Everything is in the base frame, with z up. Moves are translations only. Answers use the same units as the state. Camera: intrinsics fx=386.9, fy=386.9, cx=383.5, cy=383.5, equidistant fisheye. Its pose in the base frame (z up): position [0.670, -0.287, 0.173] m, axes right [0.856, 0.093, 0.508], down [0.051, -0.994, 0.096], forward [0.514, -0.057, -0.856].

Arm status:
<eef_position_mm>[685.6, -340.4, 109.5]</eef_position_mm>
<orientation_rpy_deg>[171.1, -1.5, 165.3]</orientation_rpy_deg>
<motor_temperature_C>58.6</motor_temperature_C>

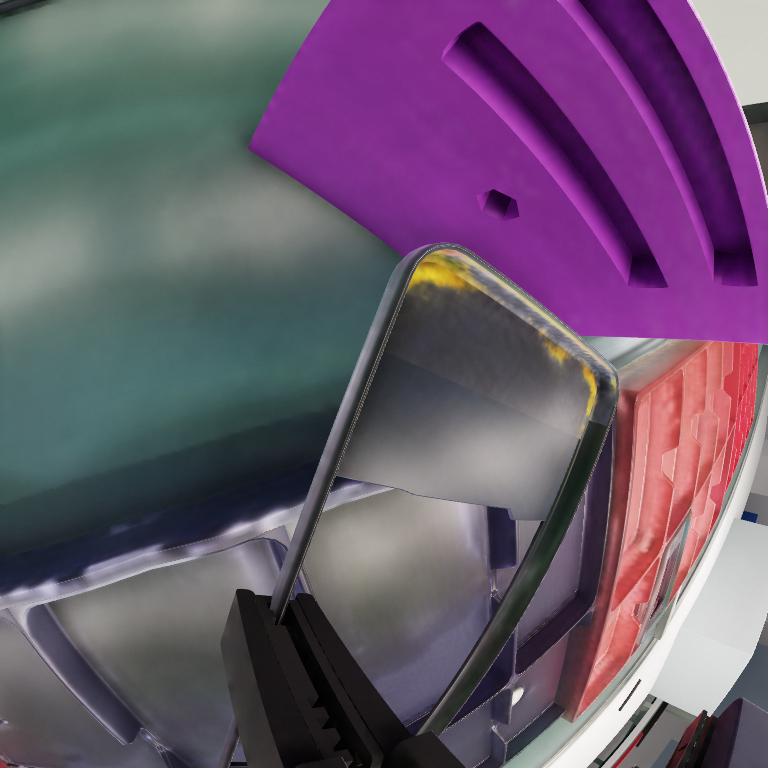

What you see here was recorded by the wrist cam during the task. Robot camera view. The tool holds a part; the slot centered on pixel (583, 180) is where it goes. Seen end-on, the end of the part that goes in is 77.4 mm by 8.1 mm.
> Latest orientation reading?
[171.1, -1.5, 165.3]
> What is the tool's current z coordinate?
109.5
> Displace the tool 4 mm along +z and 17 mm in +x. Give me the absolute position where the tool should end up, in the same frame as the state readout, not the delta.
[702.6, -340.4, 113.5]
